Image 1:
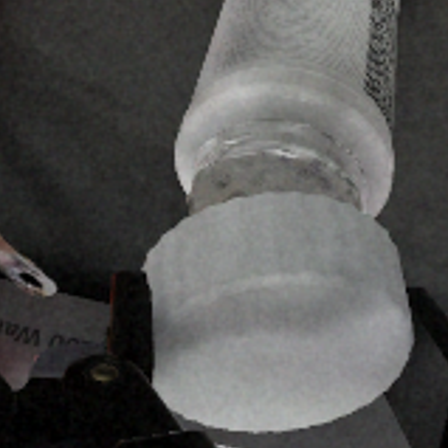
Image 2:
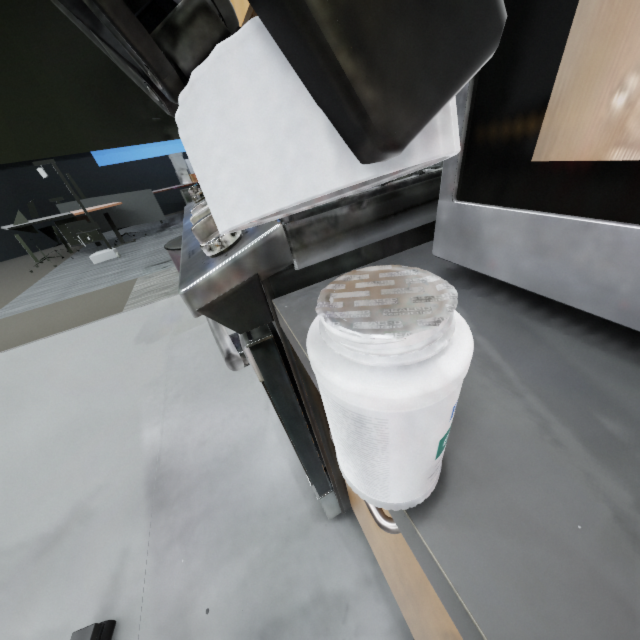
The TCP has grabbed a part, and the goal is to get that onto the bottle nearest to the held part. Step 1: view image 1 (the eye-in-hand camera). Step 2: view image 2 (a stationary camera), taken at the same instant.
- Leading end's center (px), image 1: (269,284)
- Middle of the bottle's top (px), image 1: (273,216)
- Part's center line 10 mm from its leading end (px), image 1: (274,325)
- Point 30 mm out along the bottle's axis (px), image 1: (251,322)
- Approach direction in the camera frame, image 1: [0.25, -0.70, 0.67]
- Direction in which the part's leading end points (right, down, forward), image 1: [0.01, -0.70, 0.72]
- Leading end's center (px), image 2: (330,198)
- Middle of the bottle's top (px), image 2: (381,293)
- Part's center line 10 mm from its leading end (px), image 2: (317,148)
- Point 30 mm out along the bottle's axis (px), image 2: (379,181)
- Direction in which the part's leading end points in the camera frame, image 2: [0.29, 0.87, 0.39]
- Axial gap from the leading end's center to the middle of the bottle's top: 28.7 mm
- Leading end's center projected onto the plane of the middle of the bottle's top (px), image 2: (344,304)
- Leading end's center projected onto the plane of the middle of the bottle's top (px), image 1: (289,182)
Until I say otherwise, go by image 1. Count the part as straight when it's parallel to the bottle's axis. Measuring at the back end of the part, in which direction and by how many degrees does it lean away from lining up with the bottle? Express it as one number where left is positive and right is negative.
-14°
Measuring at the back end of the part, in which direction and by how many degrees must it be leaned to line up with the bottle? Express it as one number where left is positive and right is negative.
+14°
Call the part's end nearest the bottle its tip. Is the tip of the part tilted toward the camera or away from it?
away
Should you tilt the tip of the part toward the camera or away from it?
toward
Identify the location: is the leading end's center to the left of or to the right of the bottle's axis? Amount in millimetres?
2.1 mm right
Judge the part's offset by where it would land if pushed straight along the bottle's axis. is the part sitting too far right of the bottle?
yes
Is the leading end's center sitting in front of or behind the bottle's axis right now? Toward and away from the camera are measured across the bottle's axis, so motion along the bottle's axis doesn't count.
In front
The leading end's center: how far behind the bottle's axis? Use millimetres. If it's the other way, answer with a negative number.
-11.8
